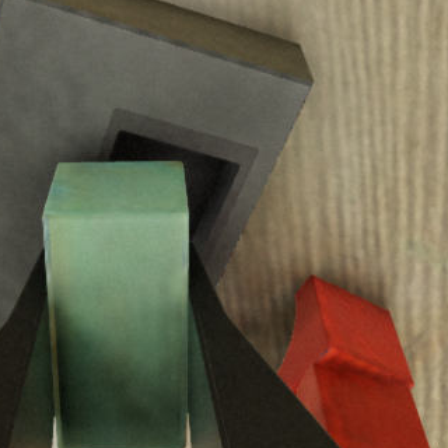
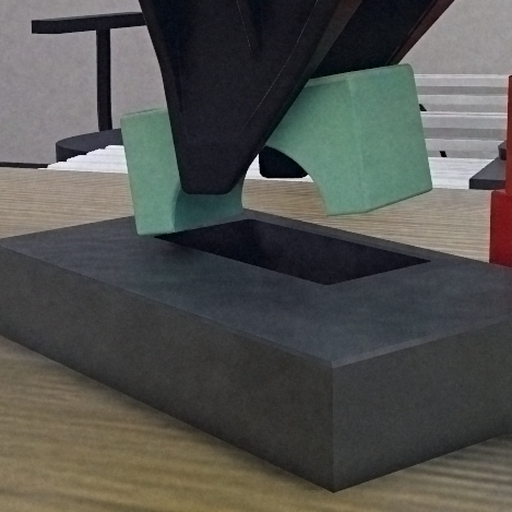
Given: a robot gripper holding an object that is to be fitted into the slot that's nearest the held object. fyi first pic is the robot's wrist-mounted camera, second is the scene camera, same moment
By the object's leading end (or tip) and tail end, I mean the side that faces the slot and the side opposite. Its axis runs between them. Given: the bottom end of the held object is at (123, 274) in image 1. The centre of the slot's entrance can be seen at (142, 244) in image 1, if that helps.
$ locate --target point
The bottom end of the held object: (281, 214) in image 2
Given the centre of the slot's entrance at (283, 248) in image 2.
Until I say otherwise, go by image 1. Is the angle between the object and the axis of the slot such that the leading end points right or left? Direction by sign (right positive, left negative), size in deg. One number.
0
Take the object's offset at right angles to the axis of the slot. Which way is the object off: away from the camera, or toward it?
away
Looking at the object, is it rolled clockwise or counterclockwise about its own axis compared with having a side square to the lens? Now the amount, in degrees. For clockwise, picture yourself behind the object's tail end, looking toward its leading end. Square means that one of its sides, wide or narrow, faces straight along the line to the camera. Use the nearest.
5° counterclockwise
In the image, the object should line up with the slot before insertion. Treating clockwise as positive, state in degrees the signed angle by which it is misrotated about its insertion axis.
-18°
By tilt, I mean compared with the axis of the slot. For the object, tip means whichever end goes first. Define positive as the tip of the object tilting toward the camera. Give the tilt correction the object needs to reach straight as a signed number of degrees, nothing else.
11
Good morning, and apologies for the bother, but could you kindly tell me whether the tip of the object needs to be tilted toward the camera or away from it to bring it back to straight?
Toward
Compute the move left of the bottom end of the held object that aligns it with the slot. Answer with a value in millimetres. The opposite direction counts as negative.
-4.3
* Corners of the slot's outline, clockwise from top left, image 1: (119, 129), (241, 164), (161, 341), (55, 315)
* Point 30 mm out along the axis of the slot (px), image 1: (138, 327)
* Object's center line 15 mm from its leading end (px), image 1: (121, 306)
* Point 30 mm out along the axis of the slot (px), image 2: (281, 118)
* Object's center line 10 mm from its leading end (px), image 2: (274, 170)
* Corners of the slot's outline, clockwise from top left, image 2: (151, 236), (250, 218), (433, 261), (326, 285)
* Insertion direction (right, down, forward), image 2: [0.04, 0.98, 0.19]
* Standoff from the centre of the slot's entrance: 9.0 mm
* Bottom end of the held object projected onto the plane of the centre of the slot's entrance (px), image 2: (282, 253)
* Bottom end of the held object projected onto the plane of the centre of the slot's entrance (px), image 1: (125, 251)
